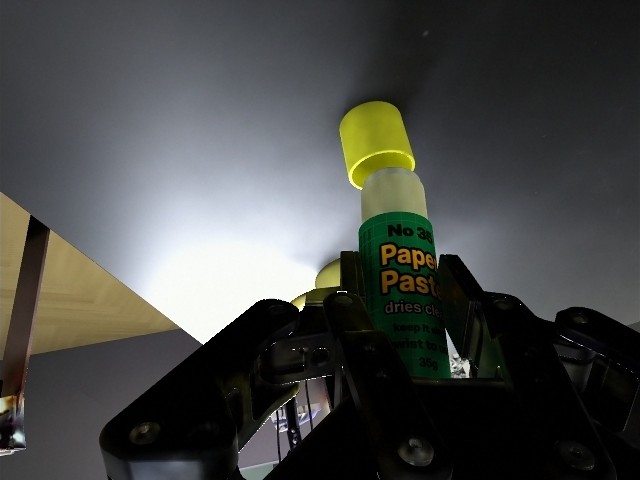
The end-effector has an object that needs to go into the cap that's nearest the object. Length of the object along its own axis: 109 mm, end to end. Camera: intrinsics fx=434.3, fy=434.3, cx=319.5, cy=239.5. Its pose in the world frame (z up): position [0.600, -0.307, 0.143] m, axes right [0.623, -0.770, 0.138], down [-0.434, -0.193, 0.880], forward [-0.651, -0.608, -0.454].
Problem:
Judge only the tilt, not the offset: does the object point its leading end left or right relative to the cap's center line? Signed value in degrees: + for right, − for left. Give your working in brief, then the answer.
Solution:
Leading end at (391, 184)
50 mm back along its center line: (399, 289)
If it were straight, that would be at (419, 291)
The difference has a component of 18.5 px left
At about 2.66 px/mm, that's 18.5 / 2.66 = 7.0 mm
Its back end leans asin(7.0 / 50) = 8° that way, so its leading end points right
Answer: 8
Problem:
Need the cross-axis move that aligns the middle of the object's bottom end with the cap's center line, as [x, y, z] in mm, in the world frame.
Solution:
[-3.7, -0.7, 0.0]
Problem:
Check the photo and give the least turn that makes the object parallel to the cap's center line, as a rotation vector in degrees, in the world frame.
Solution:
[10, 3, 0]
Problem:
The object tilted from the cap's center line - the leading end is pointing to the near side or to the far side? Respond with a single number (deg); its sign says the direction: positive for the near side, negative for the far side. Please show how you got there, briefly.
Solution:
Leading end at (391, 184)
50 mm back along its center line: (399, 289)
If it were straight, that would be at (419, 291)
The difference has a component of 4.5 px to the near side
At about 0.84 px/mm, that's 4.5 / 0.84 = 5.4 mm
Its back end leans asin(5.4 / 50) = 6° that way, so its leading end points to the far side
Answer: -6
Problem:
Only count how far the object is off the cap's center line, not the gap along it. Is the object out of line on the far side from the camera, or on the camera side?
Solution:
On the camera side, 2.7 mm.
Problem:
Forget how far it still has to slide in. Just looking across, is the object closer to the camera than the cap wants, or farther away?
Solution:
closer
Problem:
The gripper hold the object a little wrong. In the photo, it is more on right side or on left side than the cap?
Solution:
Right side
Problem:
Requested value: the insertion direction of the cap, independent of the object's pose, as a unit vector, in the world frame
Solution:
[0.00, 0.00, -1.00]
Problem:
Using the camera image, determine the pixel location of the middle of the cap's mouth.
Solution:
(381, 171)
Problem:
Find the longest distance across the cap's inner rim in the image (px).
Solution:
62
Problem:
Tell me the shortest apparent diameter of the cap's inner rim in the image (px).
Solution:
34
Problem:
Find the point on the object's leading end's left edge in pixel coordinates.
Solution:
(363, 188)
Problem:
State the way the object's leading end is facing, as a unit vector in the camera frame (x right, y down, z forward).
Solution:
[0.03, -0.86, 0.52]
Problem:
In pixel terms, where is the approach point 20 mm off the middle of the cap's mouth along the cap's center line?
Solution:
(391, 209)
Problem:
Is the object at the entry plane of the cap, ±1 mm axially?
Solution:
no
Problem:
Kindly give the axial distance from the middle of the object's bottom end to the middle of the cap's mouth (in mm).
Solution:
9.6
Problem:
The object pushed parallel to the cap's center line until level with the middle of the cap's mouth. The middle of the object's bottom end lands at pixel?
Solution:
(386, 166)
